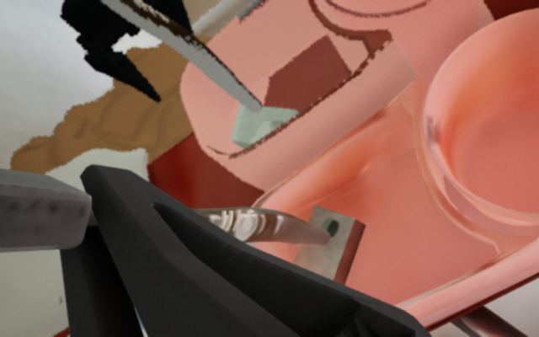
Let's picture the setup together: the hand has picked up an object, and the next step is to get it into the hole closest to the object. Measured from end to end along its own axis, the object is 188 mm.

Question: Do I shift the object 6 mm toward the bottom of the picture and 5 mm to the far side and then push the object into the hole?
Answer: No. That move goes the wrong way. Swing the object's rear end 4 degrees toward the top of the picture and 3 degrees to the far side, pivoting on its leading end. Shift the object 6 mm toward the top of the picture and 5 mm to the far side. Then slide it straight in.
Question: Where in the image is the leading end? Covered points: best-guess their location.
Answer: (323, 237)
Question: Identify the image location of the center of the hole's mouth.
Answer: (329, 227)
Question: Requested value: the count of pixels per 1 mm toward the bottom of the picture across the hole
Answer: 1.8
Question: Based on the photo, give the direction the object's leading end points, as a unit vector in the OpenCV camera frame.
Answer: [0.39, 0.17, 0.91]
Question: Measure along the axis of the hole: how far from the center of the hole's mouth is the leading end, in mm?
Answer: 19 mm
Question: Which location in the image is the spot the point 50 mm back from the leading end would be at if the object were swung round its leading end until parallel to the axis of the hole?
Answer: (286, 225)
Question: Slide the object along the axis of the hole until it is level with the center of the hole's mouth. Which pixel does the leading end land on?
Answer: (333, 240)
